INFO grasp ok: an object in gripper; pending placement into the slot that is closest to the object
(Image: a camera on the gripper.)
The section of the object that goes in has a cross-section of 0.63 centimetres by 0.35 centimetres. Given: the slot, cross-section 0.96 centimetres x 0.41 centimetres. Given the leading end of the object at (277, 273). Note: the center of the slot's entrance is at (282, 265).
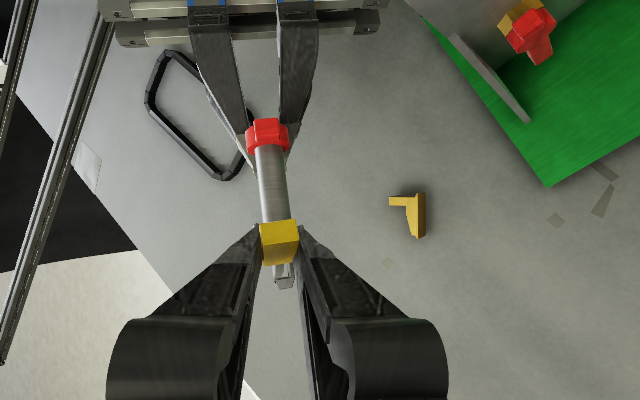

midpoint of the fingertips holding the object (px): (278, 245)
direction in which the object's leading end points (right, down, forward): [-0.10, 0.44, 0.89]
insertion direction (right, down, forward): [-0.11, 0.23, 0.97]
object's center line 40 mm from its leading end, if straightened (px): (278, 266)
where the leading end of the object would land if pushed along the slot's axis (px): (277, 274)
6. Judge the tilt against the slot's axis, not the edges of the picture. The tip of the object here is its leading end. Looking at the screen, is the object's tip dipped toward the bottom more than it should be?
Yes
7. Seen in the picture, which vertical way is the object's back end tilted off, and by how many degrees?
Up, 13°
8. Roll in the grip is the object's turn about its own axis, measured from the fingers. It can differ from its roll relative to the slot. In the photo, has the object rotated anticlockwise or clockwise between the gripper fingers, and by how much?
It has rotated 10° anticlockwise between the fingers.
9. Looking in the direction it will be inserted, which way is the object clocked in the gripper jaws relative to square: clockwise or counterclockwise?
Counterclockwise
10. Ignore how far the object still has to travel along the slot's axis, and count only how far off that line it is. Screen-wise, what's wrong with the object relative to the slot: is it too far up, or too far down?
It's too far down on the screen.
